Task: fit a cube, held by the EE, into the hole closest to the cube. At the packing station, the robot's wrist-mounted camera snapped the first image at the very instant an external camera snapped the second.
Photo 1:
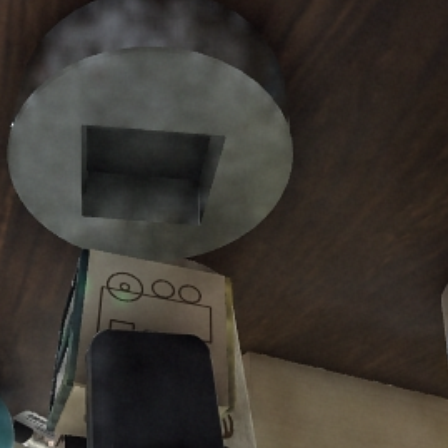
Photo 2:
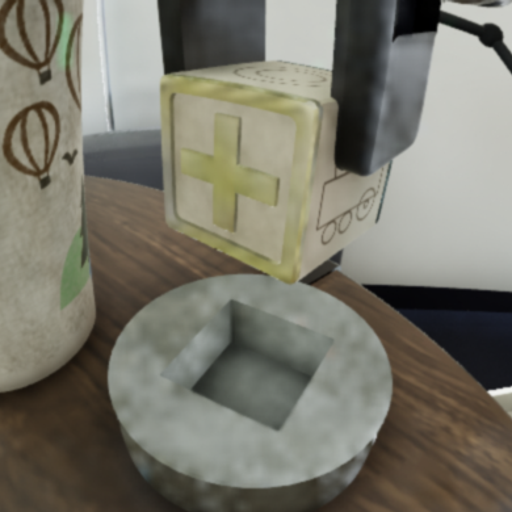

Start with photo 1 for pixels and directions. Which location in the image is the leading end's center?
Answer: [139, 298]

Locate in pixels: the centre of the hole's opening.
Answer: [146, 180]

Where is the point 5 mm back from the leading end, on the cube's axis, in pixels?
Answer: [138, 317]

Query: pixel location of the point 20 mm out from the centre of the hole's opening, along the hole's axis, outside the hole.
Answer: [143, 241]

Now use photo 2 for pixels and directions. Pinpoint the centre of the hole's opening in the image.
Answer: [251, 356]

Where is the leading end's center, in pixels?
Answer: [276, 223]

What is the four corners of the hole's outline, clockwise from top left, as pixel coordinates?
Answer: [231, 298], [335, 339], [278, 431], [159, 375]

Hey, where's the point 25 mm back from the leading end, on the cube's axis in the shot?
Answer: [289, 97]

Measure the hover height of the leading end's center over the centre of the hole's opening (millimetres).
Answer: 38.4 mm

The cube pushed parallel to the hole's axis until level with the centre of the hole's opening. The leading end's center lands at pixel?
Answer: [264, 359]

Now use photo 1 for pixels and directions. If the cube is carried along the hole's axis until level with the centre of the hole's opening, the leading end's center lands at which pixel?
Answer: [145, 170]

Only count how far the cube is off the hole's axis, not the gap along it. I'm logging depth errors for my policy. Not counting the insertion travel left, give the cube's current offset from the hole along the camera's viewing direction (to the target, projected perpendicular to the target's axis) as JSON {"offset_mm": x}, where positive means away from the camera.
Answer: {"offset_mm": -3.4}

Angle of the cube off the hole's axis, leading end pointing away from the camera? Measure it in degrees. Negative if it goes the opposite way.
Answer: 1

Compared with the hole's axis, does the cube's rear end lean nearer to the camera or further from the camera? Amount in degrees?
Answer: nearer, 1°

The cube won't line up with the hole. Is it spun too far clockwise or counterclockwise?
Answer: It's spun 10° too far clockwise.

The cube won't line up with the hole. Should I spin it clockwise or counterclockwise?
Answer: Spin it 10° counterclockwise.

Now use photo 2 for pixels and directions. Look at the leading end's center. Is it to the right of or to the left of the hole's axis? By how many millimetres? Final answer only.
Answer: right, 3.3 mm

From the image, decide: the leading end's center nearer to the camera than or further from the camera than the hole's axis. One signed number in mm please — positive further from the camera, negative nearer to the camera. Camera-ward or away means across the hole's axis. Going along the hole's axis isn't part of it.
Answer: -0.9

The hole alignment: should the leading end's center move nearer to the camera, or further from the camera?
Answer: further
